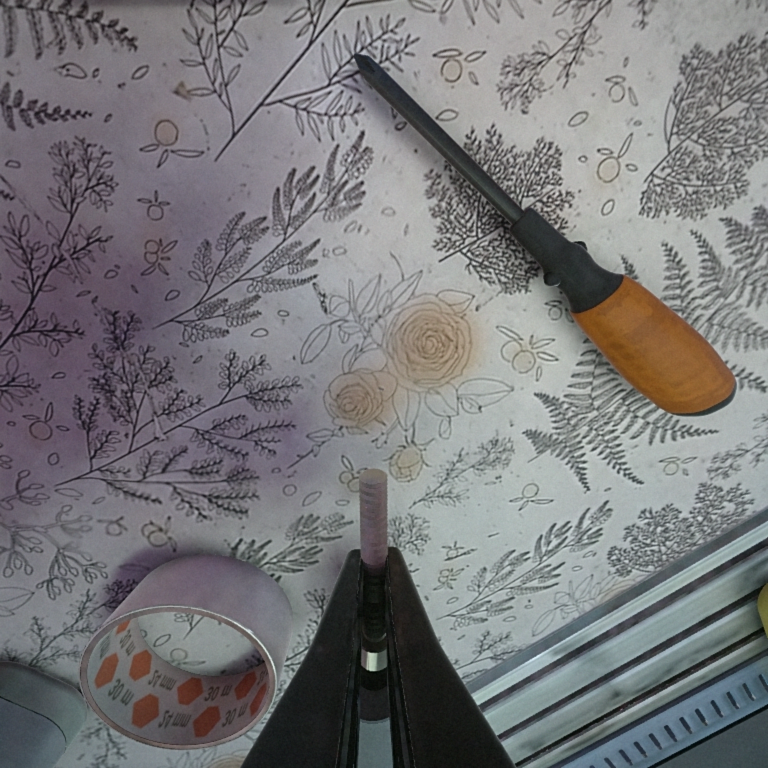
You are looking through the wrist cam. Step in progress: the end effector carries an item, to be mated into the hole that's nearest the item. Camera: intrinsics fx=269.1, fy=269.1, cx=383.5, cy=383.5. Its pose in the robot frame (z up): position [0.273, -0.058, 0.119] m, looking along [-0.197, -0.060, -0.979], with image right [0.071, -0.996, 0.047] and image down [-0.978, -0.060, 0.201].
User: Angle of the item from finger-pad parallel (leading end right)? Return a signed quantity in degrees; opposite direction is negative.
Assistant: 0

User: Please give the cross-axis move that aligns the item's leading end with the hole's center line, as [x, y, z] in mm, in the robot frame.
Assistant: [-0.1, 0.6, -5.5]

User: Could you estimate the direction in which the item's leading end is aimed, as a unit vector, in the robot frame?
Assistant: [-1.00, -0.07, 0.00]

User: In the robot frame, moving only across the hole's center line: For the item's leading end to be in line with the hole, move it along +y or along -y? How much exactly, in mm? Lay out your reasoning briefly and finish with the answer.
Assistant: Move right ≈ -0.4 mm, along [0.10, -0.99, -0.04]
Move farther from the camera ≈ 5.5 mm, along [0.00, 0.04, -1.00]
y: -0.4 × -0.99 + 5.5 × 0.04 = 0.6 mm
Final answer: +y, 0.6 mm

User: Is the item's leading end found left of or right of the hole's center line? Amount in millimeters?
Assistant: Right, 0.4 mm

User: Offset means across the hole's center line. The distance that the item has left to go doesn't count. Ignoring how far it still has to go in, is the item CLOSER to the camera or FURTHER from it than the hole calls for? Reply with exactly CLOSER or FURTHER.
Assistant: CLOSER

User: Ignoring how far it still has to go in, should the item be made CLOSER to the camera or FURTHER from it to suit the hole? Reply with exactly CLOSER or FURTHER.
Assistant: FURTHER

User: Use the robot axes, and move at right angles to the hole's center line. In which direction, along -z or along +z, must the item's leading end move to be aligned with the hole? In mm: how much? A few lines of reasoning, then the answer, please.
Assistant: Move right ≈ -0.4 mm, along [0.10, -0.99, -0.04]
Move farther from the camera ≈ 5.5 mm, along [0.00, 0.04, -1.00]
z: -0.4 × -0.04 + 5.5 × -1.0 = -5.5 mm
Final answer: -z, 5.5 mm

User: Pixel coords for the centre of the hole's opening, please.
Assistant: x=374, y=661

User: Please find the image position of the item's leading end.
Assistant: x=375, y=647

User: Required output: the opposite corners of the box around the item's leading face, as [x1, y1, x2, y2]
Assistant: [355, 626, 395, 672]

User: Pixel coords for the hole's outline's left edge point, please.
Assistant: x=352, y=664

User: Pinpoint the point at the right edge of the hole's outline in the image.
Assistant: x=396, y=659

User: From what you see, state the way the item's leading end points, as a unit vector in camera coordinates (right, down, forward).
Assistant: [0.00, 0.98, 0.20]

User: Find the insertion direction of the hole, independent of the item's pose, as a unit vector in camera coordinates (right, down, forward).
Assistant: [0.03, 0.98, 0.20]

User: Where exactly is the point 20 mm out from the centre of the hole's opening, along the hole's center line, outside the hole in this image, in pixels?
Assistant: x=372, y=617

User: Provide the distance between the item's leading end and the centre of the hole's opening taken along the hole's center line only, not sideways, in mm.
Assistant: 14.5 mm

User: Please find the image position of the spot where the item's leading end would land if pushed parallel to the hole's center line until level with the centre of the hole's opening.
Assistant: x=376, y=681

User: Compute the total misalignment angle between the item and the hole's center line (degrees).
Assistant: 2°
